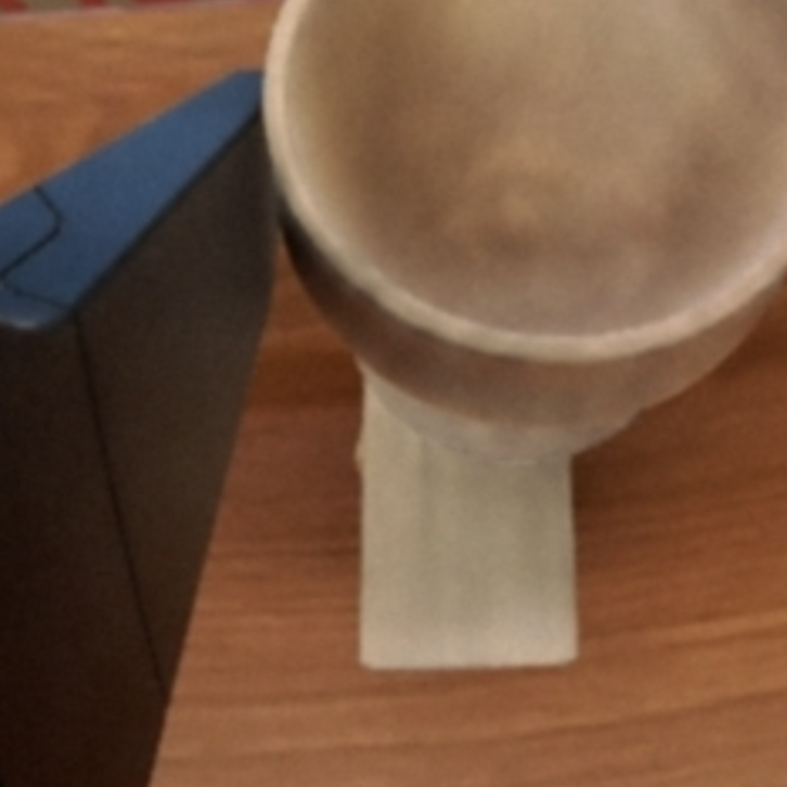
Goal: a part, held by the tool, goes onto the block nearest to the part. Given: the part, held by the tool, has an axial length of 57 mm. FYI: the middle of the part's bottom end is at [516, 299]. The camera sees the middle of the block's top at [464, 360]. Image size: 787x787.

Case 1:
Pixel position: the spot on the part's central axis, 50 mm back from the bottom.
[549, 116]
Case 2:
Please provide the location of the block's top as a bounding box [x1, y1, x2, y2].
[357, 89, 580, 666]
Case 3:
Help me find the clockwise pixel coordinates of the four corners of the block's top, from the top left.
[368, 93], [550, 89], [580, 662], [357, 666]
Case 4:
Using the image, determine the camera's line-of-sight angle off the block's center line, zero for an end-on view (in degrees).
15.9°
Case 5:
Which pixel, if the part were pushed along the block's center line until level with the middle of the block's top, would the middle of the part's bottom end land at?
[506, 368]
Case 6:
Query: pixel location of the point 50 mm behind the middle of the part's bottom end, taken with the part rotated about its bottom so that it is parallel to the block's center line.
[542, 105]
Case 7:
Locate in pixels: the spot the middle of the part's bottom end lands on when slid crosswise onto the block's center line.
[466, 289]
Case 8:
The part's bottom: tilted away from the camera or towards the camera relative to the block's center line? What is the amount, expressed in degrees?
Away, 1.1°
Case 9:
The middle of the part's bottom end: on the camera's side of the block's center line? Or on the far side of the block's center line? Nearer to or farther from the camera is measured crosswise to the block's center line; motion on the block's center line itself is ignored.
Camera's side
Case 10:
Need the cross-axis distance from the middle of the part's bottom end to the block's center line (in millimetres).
6.1 mm
